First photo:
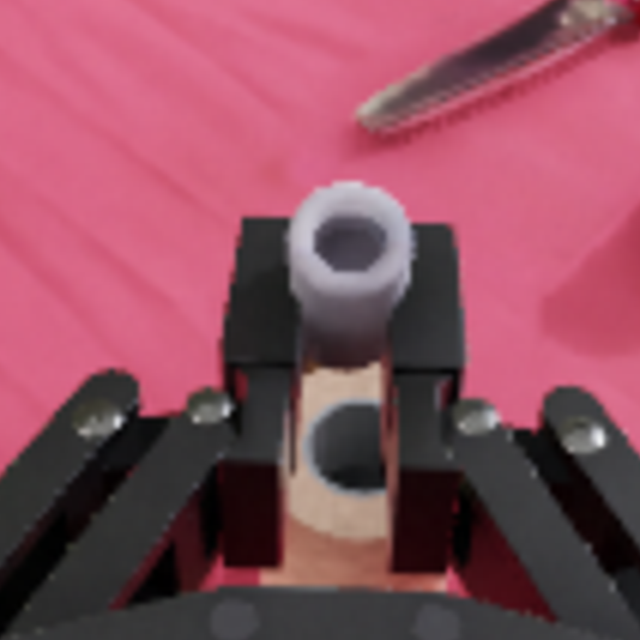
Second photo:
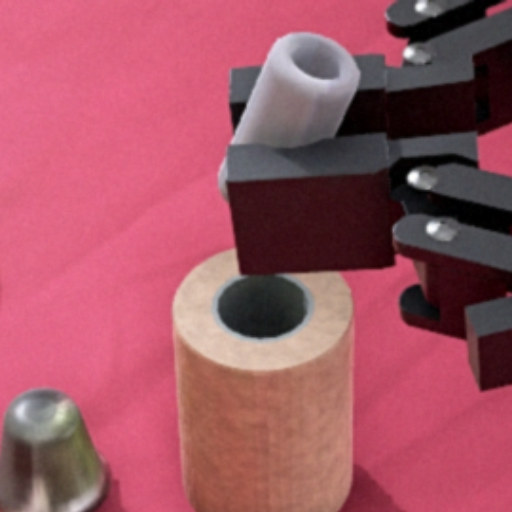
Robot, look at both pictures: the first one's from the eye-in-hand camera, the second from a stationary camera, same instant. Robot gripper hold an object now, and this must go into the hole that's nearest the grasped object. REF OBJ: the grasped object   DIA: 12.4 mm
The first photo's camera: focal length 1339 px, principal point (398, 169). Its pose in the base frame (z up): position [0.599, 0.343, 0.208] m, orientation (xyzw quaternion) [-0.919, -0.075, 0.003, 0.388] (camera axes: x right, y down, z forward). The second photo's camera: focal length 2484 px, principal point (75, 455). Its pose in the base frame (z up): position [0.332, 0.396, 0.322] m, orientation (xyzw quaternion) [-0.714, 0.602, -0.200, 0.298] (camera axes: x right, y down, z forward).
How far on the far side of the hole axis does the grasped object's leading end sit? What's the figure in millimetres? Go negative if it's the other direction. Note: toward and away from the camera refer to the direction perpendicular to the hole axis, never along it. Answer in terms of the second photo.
-2.5
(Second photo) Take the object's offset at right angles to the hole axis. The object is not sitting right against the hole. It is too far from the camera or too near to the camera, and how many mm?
Too near to the camera, by 2.5 mm.
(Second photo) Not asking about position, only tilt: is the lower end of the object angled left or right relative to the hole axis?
left
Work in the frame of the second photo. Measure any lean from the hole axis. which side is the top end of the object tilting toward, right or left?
right
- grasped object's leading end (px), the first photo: (346, 322)
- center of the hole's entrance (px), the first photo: (361, 446)
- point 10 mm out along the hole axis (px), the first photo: (364, 399)
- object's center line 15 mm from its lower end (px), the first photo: (348, 273)
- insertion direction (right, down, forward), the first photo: [-0.05, 0.71, 0.70]
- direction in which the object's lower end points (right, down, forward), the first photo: [-0.05, 0.44, 0.90]
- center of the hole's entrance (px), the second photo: (262, 306)
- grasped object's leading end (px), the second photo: (258, 194)
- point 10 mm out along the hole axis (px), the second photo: (261, 256)
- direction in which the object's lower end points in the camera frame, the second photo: [-0.26, 0.63, 0.73]
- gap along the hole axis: 24.4 mm
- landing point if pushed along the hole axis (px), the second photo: (261, 318)
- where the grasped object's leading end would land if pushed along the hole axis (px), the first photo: (341, 444)
